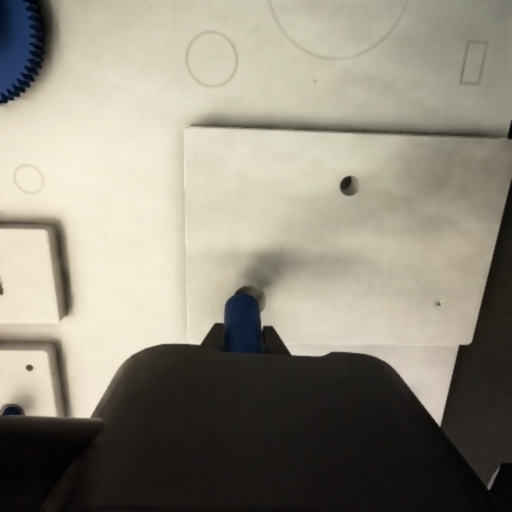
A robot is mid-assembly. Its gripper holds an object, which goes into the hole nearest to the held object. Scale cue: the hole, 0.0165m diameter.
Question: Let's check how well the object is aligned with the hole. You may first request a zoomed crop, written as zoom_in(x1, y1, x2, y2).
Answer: zoom_in(170, 260, 290, 380)
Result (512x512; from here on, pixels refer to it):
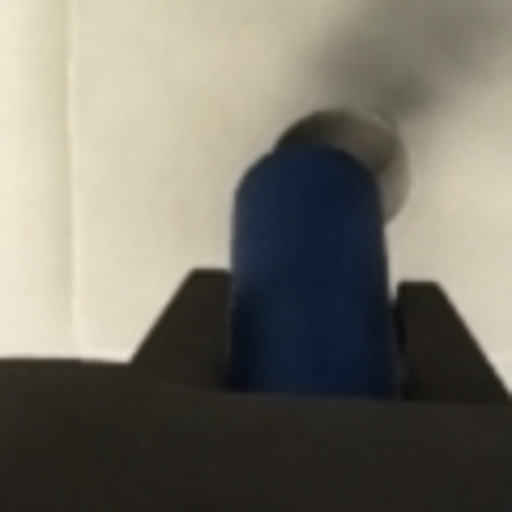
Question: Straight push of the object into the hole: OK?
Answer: Not yet. Tilt the object's back end 6° to the near side, pivoting on its leading end. Shift the object 3.8 mm right and 2.0 mm to the far side. Then slide it straight in.
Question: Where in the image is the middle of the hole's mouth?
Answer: [339, 176]
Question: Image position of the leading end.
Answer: [307, 205]
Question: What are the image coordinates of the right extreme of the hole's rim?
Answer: [412, 171]
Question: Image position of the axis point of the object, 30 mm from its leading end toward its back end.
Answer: [311, 379]
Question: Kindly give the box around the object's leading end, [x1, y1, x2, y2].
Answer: [232, 141, 382, 268]
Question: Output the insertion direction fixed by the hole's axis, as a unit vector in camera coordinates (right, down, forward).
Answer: [-0.05, -0.33, 0.94]
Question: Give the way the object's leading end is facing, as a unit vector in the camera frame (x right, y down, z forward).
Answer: [-0.04, -0.43, 0.90]
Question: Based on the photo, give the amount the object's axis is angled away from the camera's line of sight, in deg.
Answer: 33°
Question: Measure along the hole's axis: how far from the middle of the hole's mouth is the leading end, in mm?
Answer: 11.1 mm
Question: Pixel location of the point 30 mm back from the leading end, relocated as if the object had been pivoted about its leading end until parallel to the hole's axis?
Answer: [312, 350]
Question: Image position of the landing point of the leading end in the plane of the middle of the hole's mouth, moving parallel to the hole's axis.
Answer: [306, 162]
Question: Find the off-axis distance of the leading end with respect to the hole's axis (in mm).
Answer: 4.3 mm
